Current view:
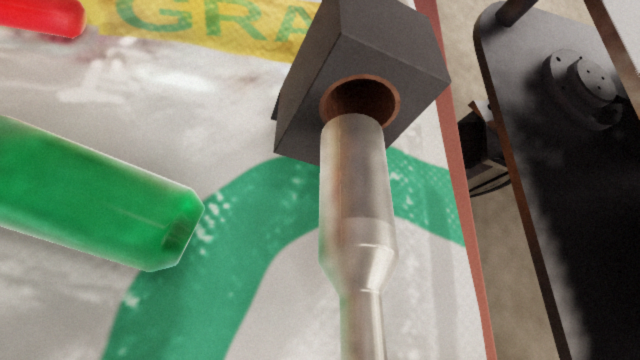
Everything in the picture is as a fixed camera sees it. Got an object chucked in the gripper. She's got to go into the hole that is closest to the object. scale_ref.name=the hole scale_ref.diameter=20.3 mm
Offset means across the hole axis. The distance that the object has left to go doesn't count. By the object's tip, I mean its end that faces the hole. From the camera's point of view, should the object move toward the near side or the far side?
Toward the near side.

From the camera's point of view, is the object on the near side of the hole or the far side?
The far side.

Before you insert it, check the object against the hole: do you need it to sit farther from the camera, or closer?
Closer

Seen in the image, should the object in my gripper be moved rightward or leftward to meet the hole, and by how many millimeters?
Rightward, 2.7 mm

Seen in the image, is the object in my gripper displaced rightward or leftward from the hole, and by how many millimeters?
Leftward, 2.7 mm

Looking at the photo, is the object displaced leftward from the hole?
Yes
